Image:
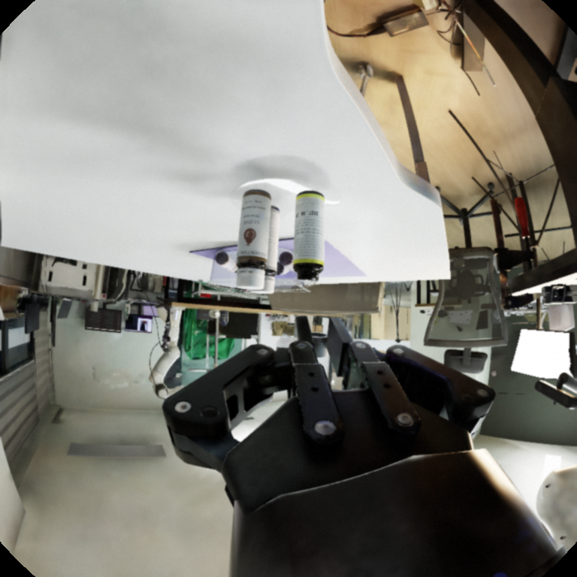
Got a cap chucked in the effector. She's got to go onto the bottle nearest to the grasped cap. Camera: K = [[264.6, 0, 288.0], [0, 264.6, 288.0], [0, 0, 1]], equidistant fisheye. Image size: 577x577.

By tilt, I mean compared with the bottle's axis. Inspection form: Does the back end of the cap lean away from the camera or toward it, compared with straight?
The back end leans 6° away from the camera.

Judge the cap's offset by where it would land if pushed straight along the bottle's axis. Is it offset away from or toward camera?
Toward

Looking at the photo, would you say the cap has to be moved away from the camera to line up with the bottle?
Yes
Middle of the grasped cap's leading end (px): (314, 334)
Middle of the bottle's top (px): (307, 280)
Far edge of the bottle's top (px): (307, 281)
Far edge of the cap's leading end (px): (314, 332)
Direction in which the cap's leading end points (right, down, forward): [0.05, -1.00, 0.00]
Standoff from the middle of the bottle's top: 39.6 mm
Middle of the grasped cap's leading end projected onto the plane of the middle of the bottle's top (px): (317, 277)
